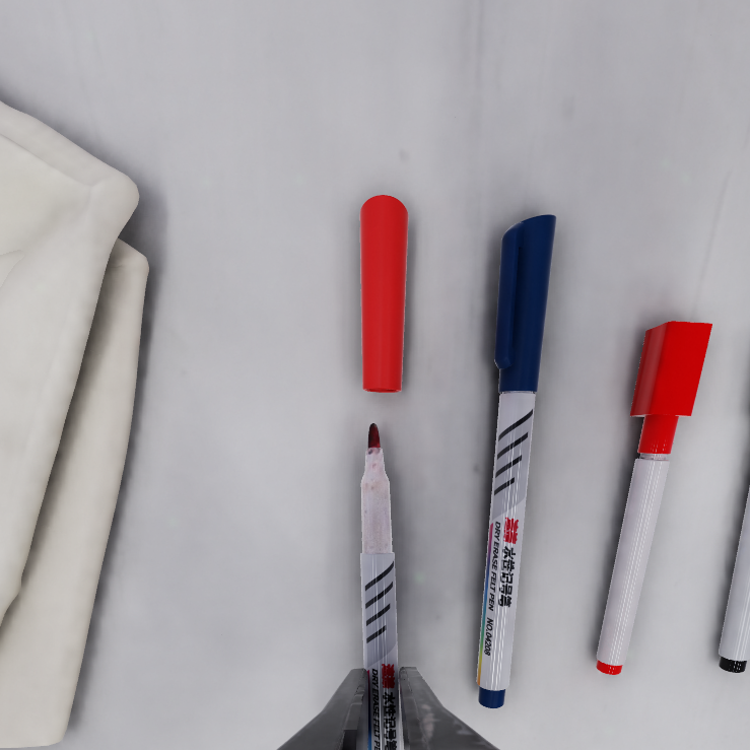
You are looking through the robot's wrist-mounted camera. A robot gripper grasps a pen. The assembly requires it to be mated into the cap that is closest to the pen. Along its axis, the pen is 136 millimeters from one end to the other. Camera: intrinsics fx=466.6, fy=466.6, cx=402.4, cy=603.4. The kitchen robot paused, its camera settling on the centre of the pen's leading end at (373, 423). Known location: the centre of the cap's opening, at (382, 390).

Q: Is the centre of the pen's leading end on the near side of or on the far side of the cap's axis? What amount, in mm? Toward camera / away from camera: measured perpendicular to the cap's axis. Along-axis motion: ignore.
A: Can't tell exactly from this view: probably between 12.0 mm to the near side and 0.0 mm. I'd look again from closer, or from another side.
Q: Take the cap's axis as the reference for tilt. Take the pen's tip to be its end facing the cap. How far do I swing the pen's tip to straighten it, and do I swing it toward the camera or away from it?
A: 10°, toward the camera
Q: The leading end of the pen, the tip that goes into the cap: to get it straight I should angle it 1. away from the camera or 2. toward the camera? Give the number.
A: 2
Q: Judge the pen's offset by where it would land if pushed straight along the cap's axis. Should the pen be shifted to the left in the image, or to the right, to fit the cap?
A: It should be shifted to the right.
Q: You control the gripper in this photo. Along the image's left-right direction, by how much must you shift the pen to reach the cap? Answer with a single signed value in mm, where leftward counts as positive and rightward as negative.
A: -2.4 mm
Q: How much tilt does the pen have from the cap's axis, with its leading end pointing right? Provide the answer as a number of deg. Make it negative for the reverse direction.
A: -2
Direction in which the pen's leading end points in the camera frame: [-0.02, -0.99, -0.17]
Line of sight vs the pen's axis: 78 degrees
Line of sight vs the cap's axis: 85 degrees
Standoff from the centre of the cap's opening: 8.7 mm
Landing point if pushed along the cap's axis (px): (373, 389)
